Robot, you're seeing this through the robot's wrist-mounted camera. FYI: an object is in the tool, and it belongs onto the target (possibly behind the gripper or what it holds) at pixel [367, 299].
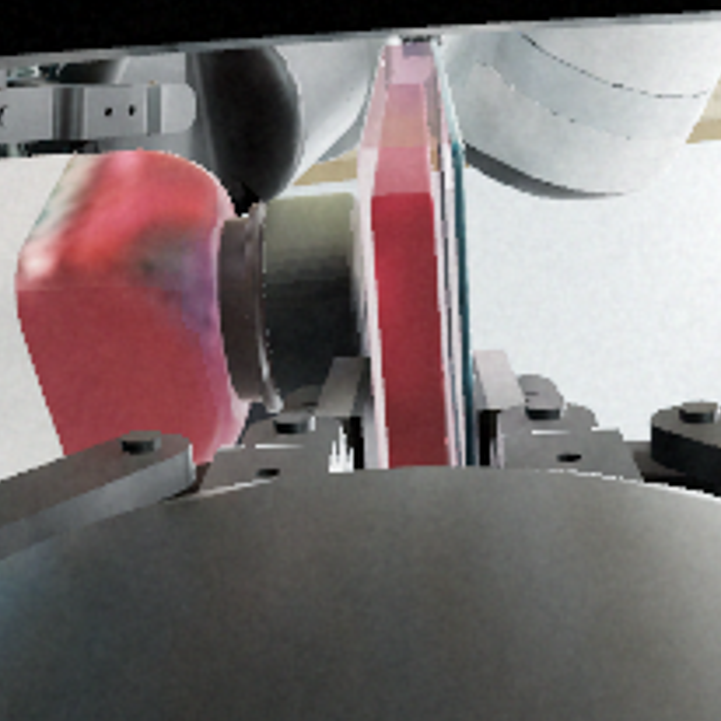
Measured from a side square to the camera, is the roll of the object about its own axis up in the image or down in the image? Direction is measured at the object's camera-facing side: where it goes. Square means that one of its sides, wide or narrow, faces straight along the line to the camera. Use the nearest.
down
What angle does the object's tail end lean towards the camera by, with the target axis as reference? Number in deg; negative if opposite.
0
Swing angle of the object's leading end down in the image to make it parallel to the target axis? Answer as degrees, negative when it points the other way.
1
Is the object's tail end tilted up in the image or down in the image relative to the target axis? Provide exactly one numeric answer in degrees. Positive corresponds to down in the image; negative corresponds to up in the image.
1
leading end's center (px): [387, 300]
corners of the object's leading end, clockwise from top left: [381, 44], [402, 370], [395, 688], [355, 152]
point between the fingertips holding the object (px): [422, 425]
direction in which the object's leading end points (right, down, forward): [-1.00, 0.06, 0.05]
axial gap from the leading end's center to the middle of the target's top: 3.9 mm
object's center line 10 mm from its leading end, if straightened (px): [438, 296]
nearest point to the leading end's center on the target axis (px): [387, 298]
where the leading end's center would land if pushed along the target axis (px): [368, 301]
